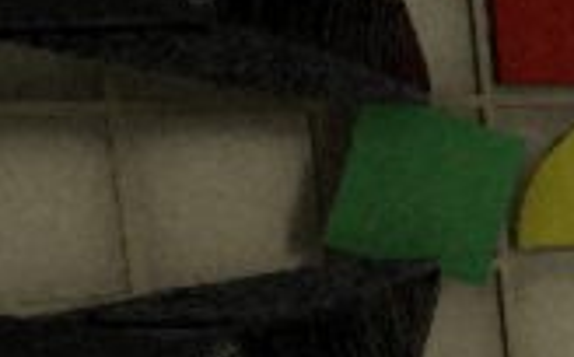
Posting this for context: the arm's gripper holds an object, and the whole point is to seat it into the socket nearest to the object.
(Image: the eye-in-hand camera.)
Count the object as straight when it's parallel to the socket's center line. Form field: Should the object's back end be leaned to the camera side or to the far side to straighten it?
The back end should be leaned 9° to the far side.
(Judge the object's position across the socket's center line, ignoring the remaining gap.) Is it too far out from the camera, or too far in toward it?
Too far in toward the camera, 2 mm.
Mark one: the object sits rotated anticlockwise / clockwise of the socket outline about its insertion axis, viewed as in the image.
clockwise
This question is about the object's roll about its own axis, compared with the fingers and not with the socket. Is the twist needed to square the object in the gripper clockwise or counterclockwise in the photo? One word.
counterclockwise
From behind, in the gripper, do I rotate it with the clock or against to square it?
against
